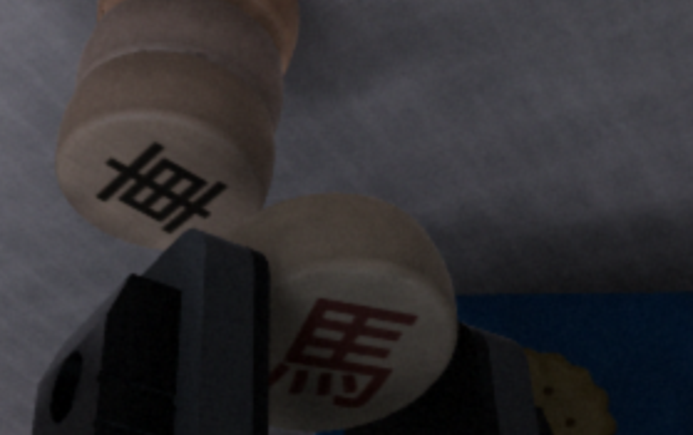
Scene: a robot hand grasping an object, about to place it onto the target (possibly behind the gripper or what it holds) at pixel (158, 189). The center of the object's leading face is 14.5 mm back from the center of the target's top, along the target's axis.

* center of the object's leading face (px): (317, 278)
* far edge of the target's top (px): (153, 253)
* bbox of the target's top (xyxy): [52, 113, 264, 255]
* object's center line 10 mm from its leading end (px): (333, 351)
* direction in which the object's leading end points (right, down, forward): [-0.10, -0.67, 0.74]
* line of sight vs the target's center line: 50.6°

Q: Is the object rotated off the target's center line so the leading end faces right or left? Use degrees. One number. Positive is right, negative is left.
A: -12.4

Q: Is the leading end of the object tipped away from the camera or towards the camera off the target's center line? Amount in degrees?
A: away, 10.2°

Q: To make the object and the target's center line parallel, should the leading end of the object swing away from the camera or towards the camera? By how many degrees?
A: towards, 10.2°

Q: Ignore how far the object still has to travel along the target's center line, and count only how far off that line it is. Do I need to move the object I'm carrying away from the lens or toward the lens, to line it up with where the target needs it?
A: I need to move it away from the lens.
